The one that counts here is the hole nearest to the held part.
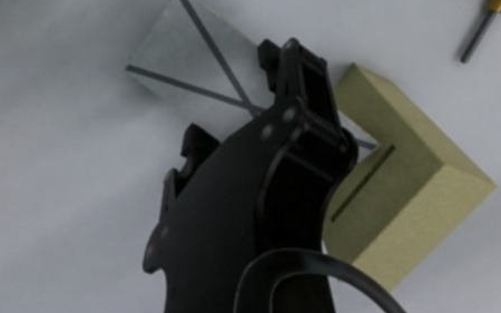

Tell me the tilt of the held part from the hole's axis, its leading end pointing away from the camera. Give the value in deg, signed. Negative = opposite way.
-9

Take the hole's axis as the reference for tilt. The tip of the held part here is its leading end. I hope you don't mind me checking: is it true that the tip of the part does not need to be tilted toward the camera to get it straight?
Yes

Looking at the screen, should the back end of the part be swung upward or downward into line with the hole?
downward

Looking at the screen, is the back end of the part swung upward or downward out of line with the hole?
upward

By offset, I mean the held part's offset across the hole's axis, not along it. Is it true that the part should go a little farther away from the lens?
No

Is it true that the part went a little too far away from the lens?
Yes

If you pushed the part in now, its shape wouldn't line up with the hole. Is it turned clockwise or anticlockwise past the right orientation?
It's turned clockwise past it.

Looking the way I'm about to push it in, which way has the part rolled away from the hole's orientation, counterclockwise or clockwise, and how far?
Clockwise, 5°.
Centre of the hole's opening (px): x=361, y=185
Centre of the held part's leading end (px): x=341, y=176
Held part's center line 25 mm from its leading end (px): x=306, y=149
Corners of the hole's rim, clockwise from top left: x=392, y=143, x=396, y=148, x=332, y=223, x=330, y=218
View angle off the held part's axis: 61 degrees
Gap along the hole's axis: 9.8 mm
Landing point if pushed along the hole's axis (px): x=355, y=181
